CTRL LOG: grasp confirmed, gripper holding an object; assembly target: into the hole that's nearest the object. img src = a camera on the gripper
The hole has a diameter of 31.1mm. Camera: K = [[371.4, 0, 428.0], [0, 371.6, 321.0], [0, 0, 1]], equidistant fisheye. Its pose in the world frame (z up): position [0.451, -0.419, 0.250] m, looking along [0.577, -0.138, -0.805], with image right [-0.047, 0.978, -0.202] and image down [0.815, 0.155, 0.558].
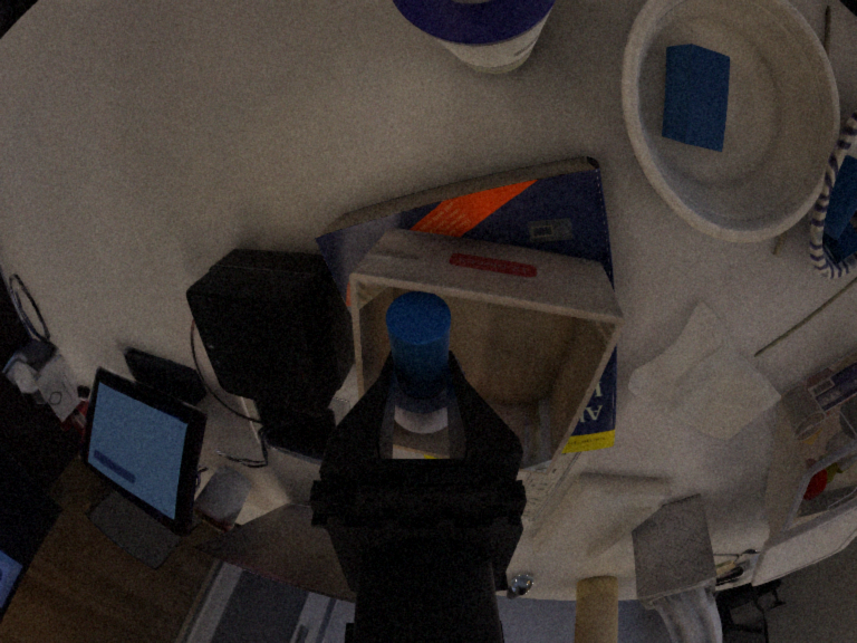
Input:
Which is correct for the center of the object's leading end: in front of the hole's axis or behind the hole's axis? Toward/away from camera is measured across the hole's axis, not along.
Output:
in front

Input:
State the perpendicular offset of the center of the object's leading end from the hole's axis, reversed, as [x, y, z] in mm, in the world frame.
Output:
[-0.5, -0.1, -1.6]

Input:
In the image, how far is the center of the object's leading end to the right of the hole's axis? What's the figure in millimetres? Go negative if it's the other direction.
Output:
-0.4

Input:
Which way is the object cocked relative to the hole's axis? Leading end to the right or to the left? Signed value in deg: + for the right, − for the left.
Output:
0

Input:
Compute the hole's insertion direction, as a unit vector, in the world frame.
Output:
[0.94, 0.00, -0.33]

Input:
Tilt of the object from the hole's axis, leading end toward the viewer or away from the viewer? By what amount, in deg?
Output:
2° away

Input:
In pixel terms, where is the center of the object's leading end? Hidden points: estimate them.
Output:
(421, 374)

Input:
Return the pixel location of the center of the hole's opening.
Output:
(422, 375)

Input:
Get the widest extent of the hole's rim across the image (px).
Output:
52

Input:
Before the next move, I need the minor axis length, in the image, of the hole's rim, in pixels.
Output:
46

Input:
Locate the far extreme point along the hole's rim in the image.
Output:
(420, 353)

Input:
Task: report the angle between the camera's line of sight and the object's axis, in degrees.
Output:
26

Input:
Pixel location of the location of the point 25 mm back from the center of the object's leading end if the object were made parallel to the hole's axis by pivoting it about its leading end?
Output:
(419, 352)

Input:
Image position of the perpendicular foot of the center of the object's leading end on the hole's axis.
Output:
(422, 372)

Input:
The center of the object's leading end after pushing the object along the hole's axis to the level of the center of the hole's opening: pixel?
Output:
(422, 378)
